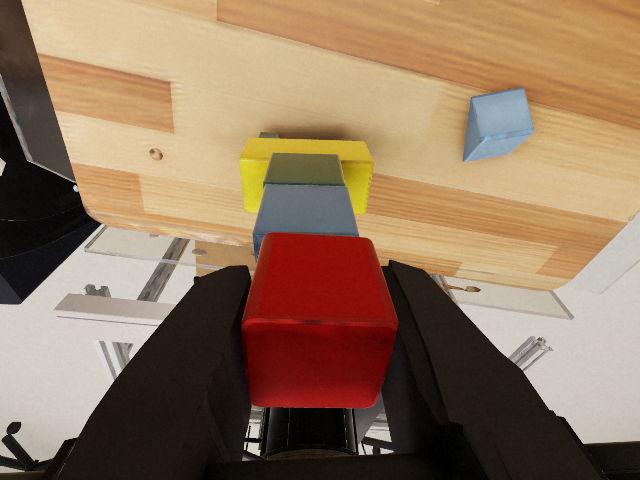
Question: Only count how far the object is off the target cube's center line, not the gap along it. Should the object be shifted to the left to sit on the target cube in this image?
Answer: Yes
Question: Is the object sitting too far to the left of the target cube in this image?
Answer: No
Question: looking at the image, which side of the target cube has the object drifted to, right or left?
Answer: right
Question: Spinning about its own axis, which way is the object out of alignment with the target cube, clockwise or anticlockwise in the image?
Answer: It's out clockwise.
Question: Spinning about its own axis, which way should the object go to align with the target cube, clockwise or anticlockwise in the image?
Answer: It should go anticlockwise.
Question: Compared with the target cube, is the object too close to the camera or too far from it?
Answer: Too close
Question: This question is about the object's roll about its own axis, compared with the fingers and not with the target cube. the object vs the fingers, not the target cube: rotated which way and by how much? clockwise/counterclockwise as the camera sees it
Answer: clockwise, 6°
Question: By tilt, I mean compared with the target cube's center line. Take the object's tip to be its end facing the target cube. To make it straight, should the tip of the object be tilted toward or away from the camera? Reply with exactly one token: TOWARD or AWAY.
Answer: TOWARD
